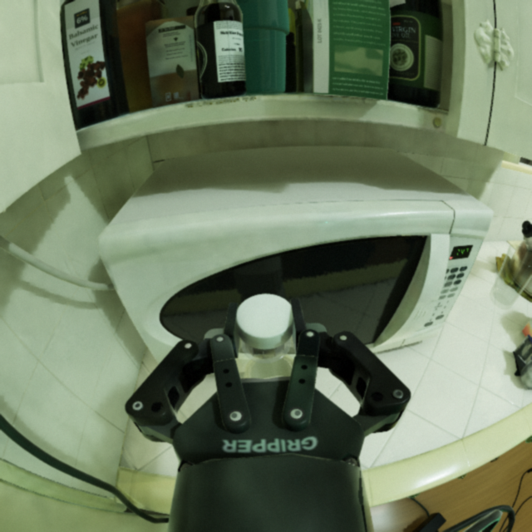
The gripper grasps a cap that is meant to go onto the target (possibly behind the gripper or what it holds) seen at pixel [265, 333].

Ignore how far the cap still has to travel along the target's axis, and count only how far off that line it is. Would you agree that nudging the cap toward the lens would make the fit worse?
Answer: Yes
